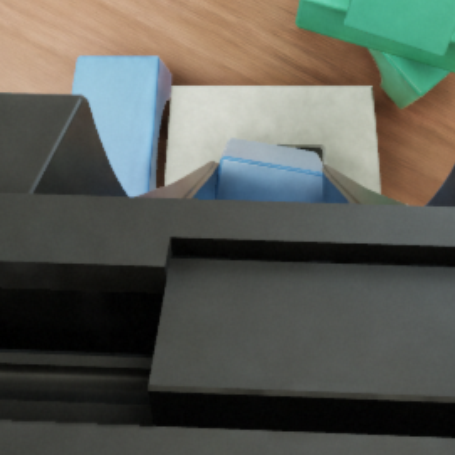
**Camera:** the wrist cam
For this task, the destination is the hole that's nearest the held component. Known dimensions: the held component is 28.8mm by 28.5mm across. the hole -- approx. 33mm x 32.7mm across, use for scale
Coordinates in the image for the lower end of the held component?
(266, 191)
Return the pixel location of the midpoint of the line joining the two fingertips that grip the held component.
(264, 175)
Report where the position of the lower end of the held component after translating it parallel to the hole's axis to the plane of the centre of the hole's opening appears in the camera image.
(266, 191)
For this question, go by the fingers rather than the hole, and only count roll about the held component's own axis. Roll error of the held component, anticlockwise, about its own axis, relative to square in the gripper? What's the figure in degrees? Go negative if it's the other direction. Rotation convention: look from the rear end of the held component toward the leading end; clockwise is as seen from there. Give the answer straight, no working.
-8
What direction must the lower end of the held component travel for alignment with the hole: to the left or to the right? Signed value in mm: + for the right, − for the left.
3
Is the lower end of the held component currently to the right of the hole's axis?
No
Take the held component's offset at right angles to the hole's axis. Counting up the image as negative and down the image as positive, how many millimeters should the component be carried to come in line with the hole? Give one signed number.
+2 mm
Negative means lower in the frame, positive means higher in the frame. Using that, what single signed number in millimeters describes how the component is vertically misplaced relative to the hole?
+2 mm
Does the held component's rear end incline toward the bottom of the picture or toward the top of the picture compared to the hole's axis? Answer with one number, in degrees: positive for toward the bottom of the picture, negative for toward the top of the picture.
15
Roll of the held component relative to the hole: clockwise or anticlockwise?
Clockwise
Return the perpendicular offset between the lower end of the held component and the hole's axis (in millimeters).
4 mm
